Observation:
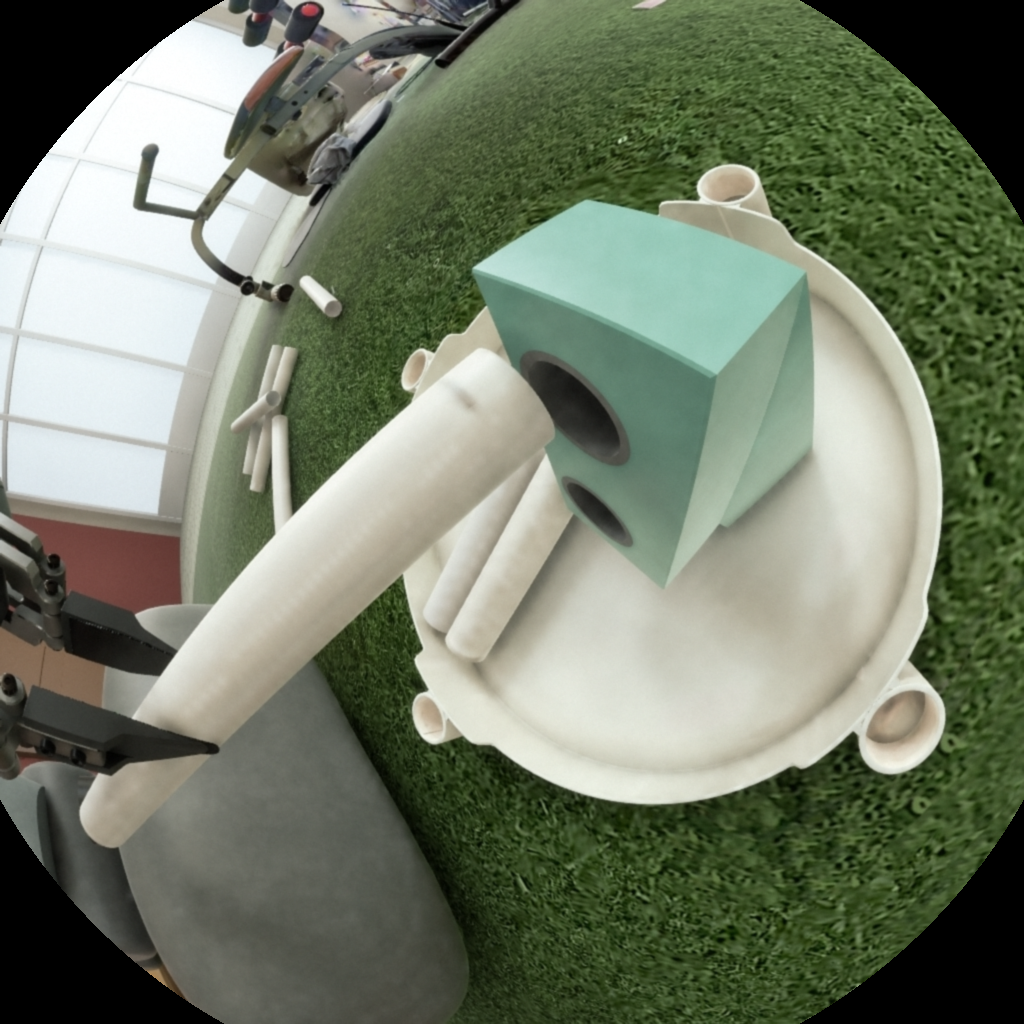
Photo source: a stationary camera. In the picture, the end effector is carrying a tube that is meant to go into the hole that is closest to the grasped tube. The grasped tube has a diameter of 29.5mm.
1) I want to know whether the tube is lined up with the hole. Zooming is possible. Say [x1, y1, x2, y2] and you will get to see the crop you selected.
[150, 240, 620, 710]
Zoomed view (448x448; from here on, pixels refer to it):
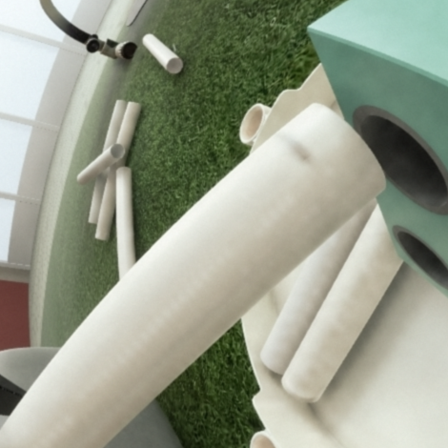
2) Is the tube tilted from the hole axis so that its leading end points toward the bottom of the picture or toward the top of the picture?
down
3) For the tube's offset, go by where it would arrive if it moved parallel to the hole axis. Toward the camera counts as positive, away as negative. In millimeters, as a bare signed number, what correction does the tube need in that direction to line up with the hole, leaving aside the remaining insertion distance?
5.5
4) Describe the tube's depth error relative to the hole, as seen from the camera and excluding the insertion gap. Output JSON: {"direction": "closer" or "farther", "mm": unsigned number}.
{"direction": "farther", "mm": 5.5}
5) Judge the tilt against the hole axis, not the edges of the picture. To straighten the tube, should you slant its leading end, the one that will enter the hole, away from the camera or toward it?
away
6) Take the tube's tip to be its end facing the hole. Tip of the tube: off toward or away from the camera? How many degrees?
Toward, 3°
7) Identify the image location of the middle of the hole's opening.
[402, 162]
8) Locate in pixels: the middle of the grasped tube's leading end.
[348, 146]
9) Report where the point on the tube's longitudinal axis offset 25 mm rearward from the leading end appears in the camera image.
[275, 209]
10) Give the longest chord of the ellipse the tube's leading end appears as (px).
112
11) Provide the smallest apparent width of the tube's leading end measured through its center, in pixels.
29
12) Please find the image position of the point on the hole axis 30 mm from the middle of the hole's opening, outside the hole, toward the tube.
[316, 243]
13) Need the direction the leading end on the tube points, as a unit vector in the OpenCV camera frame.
[0.74, -0.67, 0.06]
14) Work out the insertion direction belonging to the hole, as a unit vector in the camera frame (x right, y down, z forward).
[0.71, -0.69, 0.10]
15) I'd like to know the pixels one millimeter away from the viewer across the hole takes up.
1.5
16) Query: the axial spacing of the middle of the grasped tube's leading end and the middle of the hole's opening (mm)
6.2
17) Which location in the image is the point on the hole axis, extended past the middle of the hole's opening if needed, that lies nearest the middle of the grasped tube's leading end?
[385, 178]
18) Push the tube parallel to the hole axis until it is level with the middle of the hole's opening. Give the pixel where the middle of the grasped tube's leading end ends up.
[364, 132]
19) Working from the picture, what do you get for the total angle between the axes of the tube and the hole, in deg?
3
